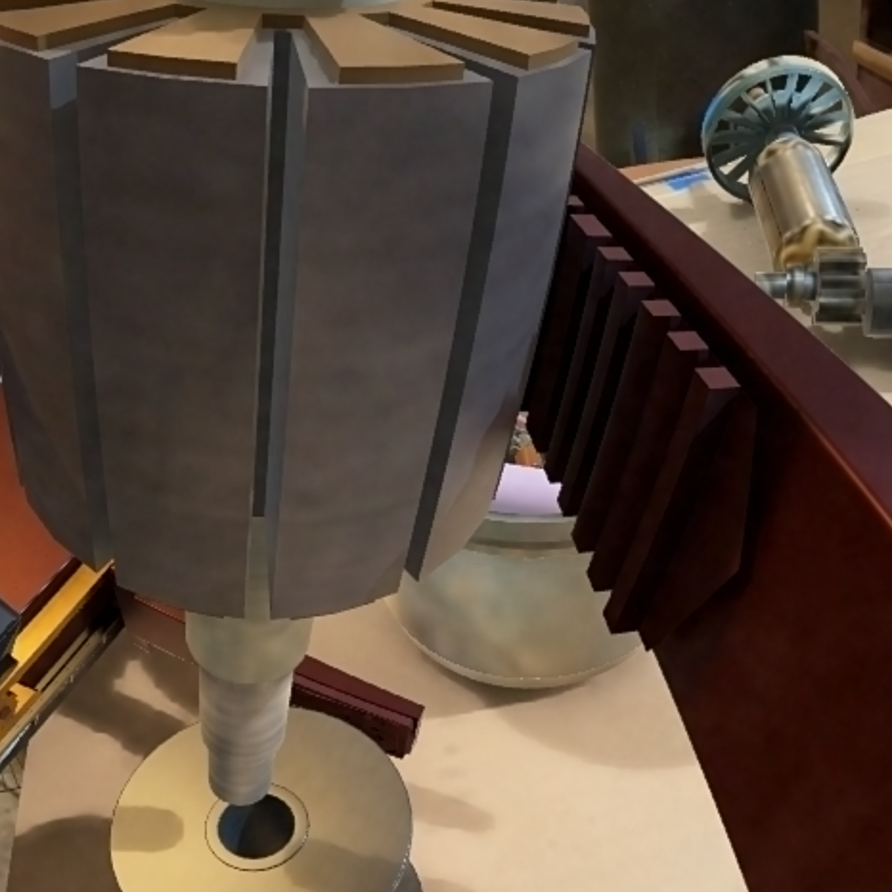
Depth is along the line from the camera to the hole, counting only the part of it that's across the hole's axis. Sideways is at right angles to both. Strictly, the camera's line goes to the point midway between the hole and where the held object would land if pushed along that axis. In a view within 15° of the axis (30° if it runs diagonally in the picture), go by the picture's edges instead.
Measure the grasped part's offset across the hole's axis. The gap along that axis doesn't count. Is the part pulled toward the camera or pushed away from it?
pulled

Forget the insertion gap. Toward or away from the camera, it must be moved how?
Away from the camera

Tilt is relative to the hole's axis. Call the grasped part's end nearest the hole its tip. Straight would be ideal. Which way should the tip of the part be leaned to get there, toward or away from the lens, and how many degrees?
Toward the lens, 6°

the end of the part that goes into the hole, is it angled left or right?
left

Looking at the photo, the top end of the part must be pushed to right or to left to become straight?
left

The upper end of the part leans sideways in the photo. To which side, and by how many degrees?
Right, 11°

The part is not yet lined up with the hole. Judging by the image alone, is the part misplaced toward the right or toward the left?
Toward the right

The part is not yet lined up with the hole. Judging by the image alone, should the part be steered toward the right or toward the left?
Toward the left

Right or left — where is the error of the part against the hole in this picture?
Right
